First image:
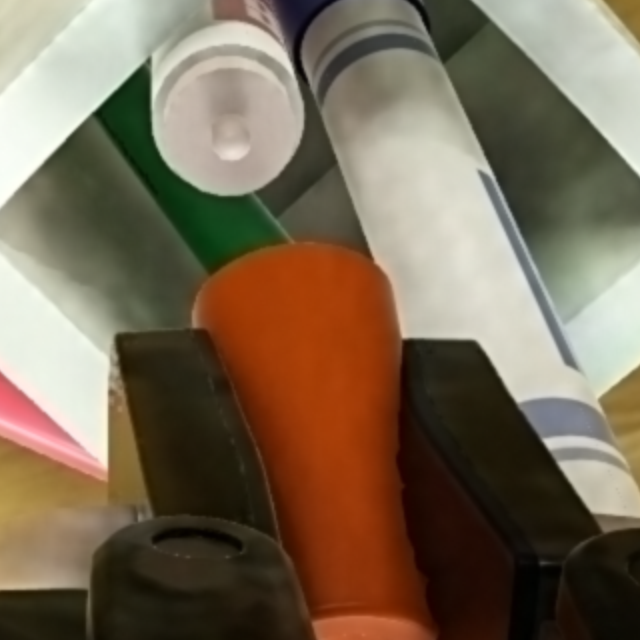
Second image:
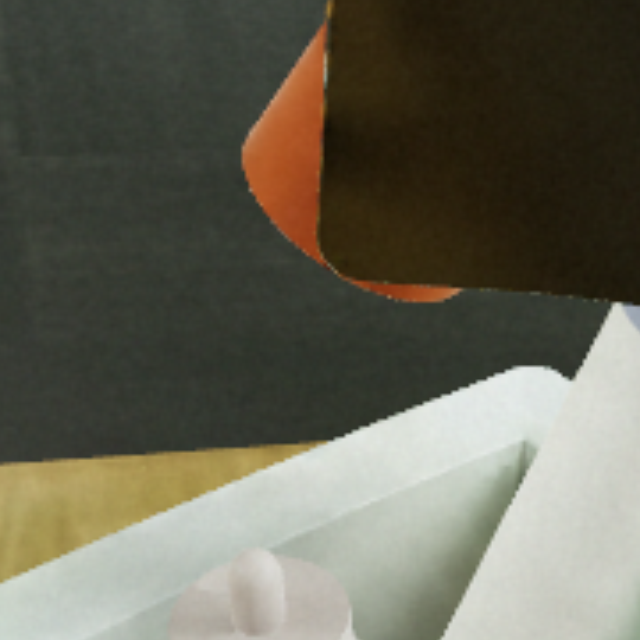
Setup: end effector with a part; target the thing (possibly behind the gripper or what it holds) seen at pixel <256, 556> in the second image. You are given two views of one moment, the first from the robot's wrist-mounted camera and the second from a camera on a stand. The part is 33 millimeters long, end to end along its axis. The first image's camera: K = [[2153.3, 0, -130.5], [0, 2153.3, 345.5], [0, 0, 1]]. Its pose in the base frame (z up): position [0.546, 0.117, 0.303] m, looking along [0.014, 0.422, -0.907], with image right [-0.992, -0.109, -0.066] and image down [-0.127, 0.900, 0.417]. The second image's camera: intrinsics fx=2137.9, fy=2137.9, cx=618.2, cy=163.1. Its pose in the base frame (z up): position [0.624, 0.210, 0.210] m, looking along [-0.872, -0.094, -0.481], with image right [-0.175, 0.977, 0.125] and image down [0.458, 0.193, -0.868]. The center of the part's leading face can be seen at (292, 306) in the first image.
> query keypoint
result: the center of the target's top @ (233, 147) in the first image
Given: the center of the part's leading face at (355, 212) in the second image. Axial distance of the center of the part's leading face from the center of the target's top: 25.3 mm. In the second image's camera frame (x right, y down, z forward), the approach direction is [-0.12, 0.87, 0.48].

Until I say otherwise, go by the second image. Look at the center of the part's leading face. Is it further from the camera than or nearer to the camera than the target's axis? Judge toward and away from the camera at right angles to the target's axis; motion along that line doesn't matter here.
further
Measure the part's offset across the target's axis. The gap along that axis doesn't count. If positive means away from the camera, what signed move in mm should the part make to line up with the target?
-2.1 mm
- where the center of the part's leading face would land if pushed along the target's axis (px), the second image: (330, 539)
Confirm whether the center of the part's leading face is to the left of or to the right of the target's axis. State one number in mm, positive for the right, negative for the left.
4.8
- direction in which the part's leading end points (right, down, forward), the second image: [-0.56, 0.73, 0.38]
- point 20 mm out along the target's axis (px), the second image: (270, 300)
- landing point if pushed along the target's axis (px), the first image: (260, 194)
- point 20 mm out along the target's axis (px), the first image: (254, 229)
